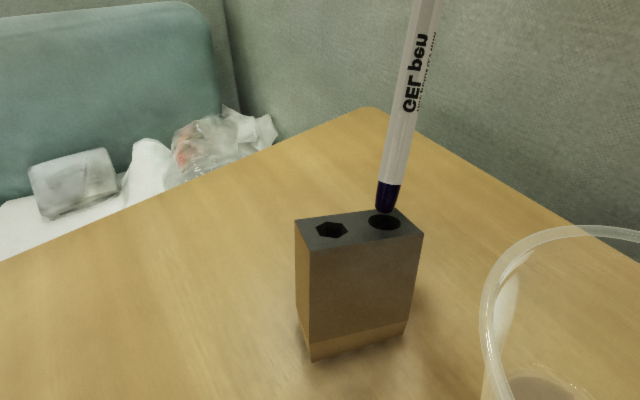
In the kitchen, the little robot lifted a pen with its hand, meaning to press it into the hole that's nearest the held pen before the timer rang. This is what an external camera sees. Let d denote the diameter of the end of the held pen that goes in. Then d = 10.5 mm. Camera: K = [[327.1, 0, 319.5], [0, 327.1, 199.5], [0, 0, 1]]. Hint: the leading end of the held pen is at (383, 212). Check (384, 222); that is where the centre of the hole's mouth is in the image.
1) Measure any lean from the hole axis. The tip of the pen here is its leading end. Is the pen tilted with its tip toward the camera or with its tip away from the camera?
It's tilted 7.4° with its tip toward the camera.

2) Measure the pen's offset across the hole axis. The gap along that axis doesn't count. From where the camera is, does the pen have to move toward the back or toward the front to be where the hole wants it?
front

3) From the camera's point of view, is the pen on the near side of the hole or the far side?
The far side.

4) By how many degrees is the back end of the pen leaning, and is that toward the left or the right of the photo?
5.2°, toward the right.

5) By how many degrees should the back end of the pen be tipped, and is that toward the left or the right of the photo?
5.2°, toward the left.

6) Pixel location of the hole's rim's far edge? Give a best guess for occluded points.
(385, 214)

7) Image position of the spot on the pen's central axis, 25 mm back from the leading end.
(395, 157)

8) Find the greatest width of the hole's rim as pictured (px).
33 px

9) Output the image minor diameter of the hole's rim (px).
16 px

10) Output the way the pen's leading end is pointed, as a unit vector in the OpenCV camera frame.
[-0.14, 0.93, 0.34]

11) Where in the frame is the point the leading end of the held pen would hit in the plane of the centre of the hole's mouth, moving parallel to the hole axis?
(382, 217)

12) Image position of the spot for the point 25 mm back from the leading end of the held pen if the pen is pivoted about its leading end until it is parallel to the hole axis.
(389, 158)

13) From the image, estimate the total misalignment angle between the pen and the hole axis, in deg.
9.0°
